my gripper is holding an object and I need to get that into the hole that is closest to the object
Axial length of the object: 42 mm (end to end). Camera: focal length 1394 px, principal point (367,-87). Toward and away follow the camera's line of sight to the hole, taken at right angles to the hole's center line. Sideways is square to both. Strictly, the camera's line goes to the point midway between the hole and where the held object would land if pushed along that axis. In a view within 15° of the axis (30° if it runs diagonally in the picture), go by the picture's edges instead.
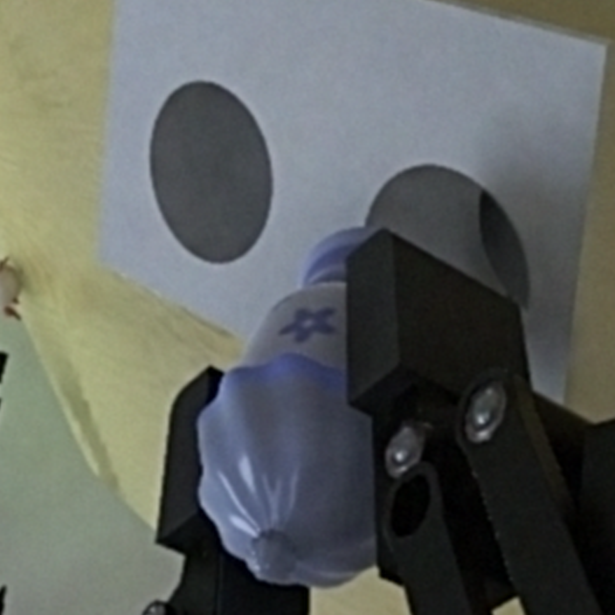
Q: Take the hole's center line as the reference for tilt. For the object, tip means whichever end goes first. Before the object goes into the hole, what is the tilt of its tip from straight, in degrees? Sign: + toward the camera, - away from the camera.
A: -15°
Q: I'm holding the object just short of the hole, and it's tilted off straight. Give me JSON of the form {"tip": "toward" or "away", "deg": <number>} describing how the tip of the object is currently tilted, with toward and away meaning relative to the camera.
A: {"tip": "away", "deg": 15}
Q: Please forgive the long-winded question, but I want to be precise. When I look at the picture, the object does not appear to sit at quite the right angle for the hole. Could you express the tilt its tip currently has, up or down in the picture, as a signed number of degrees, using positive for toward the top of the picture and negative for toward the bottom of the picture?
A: +27°
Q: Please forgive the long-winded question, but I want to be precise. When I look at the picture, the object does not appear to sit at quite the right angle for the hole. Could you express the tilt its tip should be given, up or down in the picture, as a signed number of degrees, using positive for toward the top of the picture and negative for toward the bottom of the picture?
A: -27°
